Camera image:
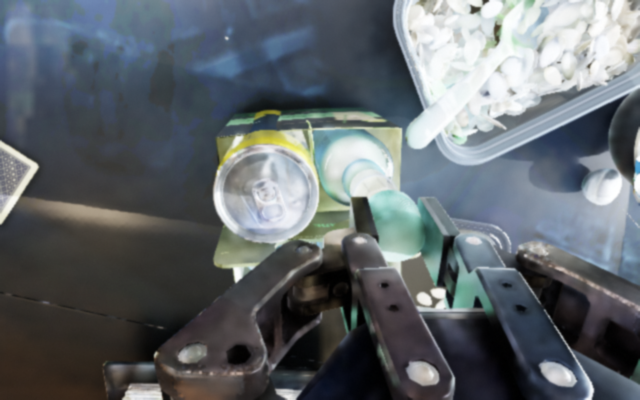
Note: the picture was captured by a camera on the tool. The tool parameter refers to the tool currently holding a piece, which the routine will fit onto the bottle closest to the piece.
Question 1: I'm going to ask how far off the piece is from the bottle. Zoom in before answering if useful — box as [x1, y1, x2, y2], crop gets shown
[330, 190, 430, 290]
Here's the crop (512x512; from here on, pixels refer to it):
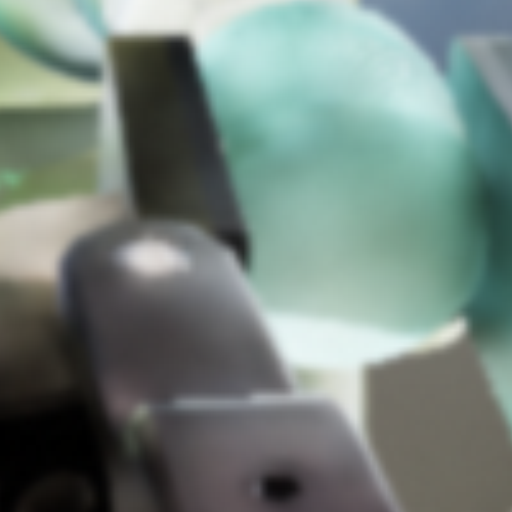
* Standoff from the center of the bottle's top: 0.0106 m
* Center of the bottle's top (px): x=269, y=87
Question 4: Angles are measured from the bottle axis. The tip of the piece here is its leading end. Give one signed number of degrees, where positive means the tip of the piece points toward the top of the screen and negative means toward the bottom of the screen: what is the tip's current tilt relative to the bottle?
5
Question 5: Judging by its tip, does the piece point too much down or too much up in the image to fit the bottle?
up
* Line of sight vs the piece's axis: 28°
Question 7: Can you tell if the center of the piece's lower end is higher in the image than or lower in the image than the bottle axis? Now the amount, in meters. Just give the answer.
Higher, 0.0003 m
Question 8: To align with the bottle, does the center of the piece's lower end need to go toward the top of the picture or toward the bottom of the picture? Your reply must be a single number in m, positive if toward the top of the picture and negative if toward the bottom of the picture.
-0.0003
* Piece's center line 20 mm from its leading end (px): x=339, y=237
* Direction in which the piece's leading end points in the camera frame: [0.00, -0.42, 0.91]
